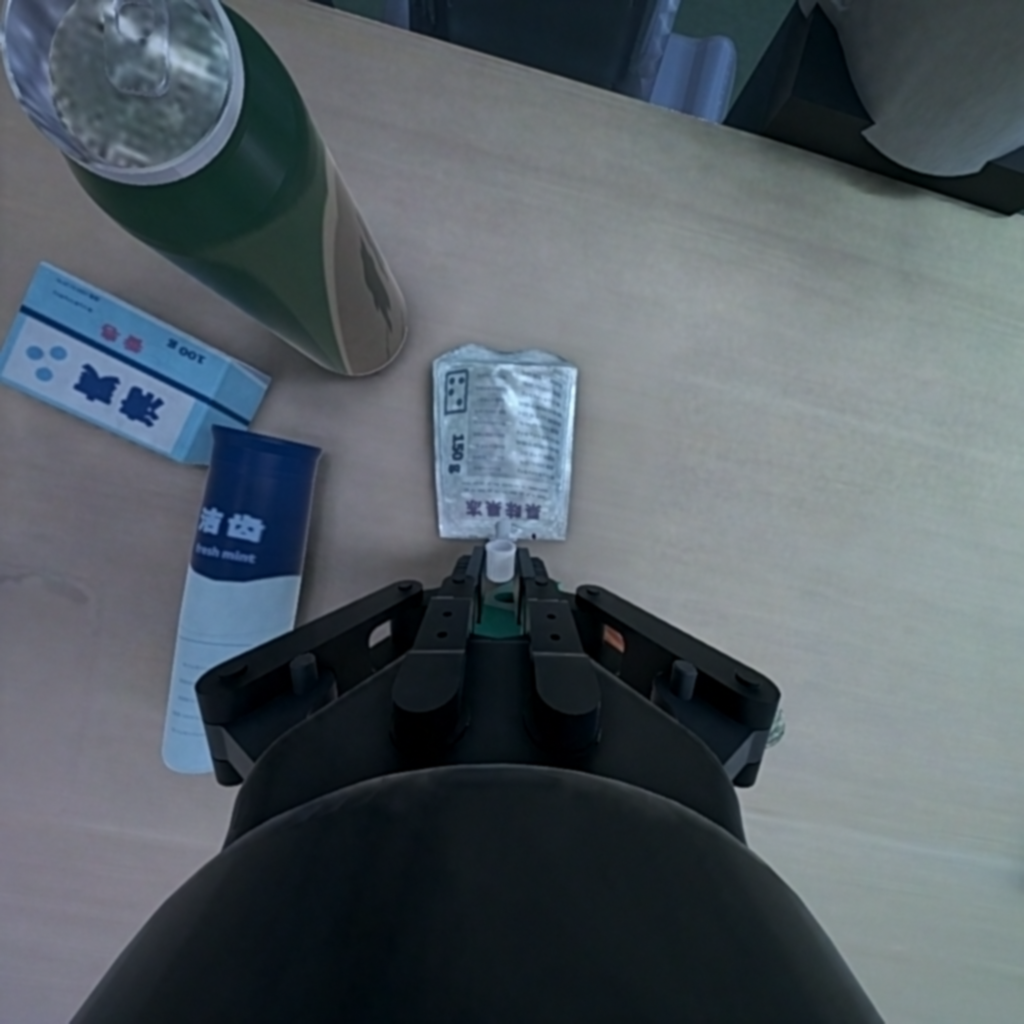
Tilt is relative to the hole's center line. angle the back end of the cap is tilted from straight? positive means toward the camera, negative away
+14.7°
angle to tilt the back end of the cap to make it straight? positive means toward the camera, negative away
-14.7°
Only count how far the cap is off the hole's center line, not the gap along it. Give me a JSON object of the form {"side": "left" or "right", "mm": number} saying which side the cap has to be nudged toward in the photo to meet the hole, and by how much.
{"side": "right", "mm": 5.5}
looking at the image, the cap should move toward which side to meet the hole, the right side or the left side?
the right side
